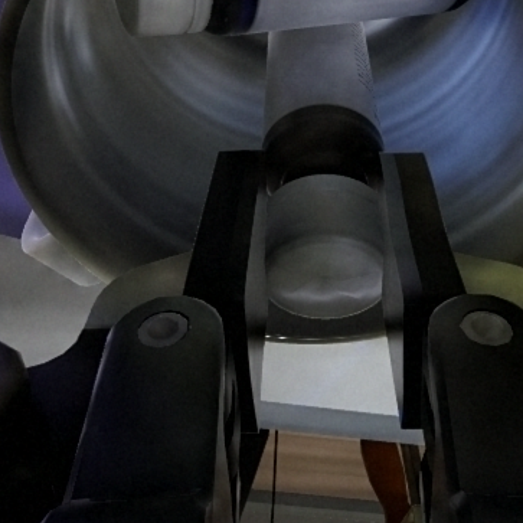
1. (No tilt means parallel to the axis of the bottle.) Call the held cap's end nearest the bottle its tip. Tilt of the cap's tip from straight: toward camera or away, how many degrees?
Toward, 3°
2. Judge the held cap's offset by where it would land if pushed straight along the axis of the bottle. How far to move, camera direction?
1.5 mm away from the camera.
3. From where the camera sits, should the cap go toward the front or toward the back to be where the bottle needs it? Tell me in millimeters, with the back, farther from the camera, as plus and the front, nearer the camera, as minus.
+1.5 mm
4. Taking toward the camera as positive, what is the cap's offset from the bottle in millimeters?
1.5 mm
